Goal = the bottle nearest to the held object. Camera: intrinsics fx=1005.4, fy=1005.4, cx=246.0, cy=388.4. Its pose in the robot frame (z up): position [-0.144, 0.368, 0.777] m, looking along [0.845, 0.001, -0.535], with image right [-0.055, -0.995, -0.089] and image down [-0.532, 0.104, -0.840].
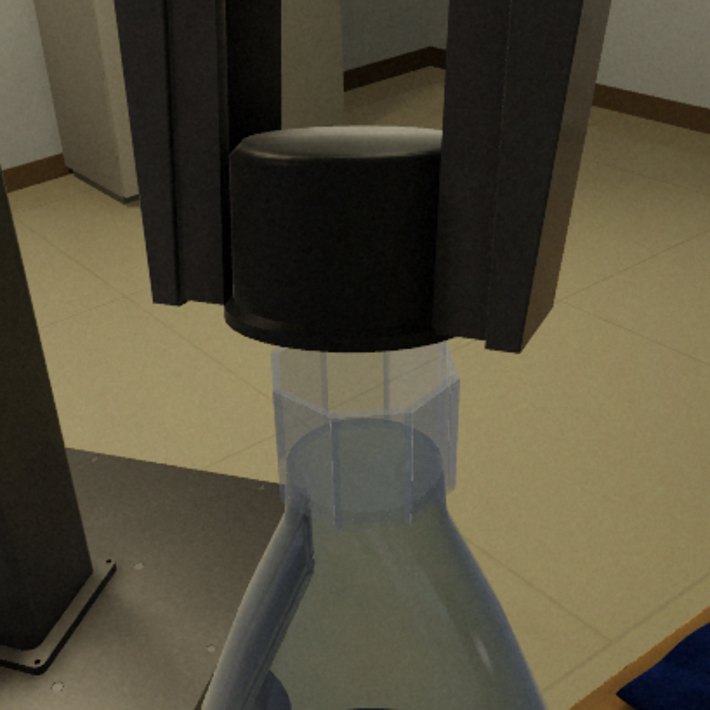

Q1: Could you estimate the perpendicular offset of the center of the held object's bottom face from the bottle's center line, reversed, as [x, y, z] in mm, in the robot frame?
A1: [3.4, -2.3, 0.0]
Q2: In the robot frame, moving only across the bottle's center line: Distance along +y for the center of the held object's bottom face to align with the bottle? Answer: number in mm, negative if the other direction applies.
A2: -2.3
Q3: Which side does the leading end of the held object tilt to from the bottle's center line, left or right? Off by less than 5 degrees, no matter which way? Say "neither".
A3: neither
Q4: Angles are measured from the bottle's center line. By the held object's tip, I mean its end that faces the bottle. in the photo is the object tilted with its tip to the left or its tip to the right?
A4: left
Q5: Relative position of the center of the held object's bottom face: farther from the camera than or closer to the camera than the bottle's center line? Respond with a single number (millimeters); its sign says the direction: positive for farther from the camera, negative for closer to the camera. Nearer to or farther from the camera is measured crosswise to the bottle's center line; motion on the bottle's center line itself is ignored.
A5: -3.7
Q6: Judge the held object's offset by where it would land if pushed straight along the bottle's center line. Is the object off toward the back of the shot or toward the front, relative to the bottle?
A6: Toward the front
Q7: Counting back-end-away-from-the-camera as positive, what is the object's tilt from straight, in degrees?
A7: 12 degrees
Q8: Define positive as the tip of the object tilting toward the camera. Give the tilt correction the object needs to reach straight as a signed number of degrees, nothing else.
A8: -12
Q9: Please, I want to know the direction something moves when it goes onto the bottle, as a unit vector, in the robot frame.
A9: [0.00, 0.00, -1.00]
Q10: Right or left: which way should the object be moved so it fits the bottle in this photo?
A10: right
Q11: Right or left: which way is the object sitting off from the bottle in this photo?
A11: left
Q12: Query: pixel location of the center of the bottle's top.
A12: (362, 363)
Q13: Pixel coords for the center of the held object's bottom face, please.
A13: (348, 312)
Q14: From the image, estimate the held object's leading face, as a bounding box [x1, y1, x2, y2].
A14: [225, 281, 475, 352]
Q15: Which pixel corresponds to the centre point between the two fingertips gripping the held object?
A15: (349, 295)
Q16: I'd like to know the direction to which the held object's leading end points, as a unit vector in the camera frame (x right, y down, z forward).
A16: [0.03, 0.94, 0.35]
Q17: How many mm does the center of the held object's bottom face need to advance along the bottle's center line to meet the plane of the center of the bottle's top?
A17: 11.4 mm
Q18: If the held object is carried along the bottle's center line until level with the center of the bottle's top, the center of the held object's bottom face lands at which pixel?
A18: (351, 376)
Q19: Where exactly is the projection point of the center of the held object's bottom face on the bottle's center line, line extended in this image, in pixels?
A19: (360, 301)
